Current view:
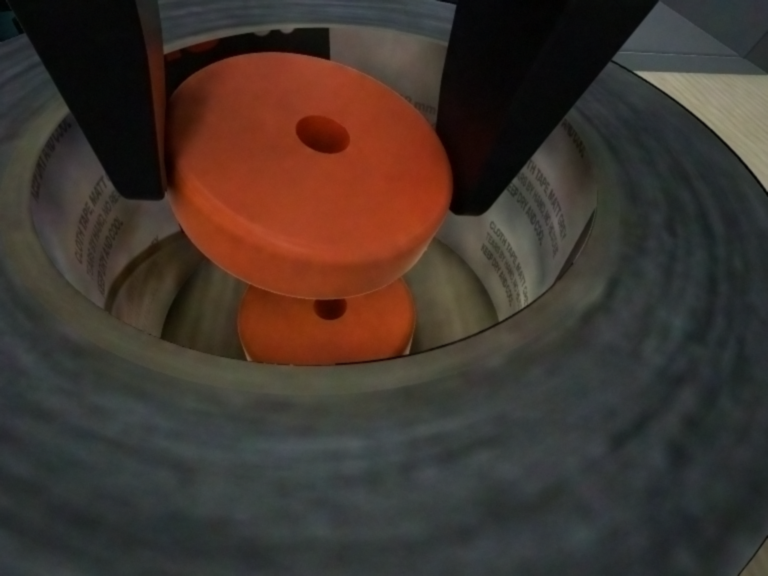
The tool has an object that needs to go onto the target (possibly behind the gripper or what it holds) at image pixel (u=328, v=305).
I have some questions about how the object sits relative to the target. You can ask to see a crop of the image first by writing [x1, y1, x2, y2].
[80, 80, 540, 540]
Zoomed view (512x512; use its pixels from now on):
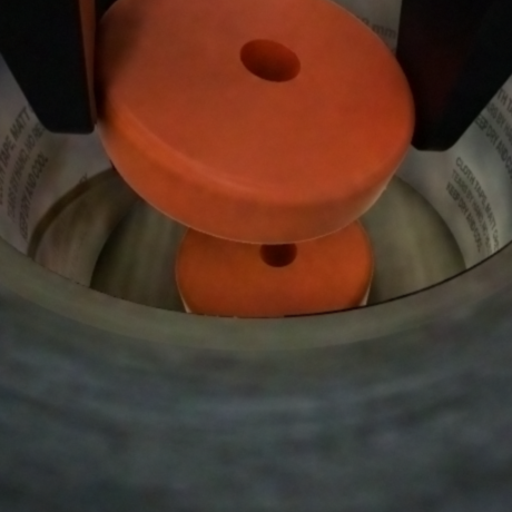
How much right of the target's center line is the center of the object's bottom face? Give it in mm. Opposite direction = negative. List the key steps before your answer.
Lower end at (255, 125), target at (276, 251)
Gap along the axis ≈ 32.5 mm
Pushed straight on, it lands at (267, 268)
Its miss has a component of 9.9 px left
Scale that way ≈ 5.46 px/mm
Offset = 9.9 / 5.46 = 1.8 mm
Final answer: -1.8
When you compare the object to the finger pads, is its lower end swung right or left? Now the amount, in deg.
1° right
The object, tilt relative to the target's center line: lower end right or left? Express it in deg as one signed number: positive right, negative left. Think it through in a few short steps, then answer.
Lower end at (255, 125)
10 mm back along its center line: (270, 64)
If it were straight, that would be at (250, 55)
The difference has a component of 19.6 px right
At about 8.9 px/mm, that's 19.6 / 8.9 = 2.2 mm
Its upper end leans asin(2.2 / 10) = 13° that way, so its lower end points left
Final answer: -13
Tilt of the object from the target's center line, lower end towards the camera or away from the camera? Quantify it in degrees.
8° away
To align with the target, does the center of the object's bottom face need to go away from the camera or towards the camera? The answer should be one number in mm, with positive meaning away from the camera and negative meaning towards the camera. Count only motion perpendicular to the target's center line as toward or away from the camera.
3.8
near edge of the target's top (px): (283, 341)
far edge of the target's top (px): (271, 181)
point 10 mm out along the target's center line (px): (274, 216)
